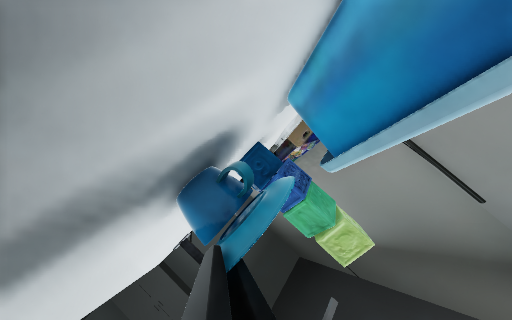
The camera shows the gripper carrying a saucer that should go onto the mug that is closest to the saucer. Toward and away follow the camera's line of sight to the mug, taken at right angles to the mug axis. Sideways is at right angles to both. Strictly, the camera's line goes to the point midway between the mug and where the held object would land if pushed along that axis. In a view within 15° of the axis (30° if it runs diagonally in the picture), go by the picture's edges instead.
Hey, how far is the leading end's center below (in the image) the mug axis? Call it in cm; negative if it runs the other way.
-0.8
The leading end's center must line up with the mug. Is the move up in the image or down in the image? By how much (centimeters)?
Down, 0.8 cm
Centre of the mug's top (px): [230, 216]
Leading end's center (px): [242, 213]
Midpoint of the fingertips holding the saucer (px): [218, 249]
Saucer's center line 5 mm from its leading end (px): [247, 218]
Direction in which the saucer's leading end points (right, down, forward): [-0.73, -0.68, 0.08]
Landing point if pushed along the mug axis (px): [237, 209]
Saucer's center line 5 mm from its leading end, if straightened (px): [247, 217]
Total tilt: 1°
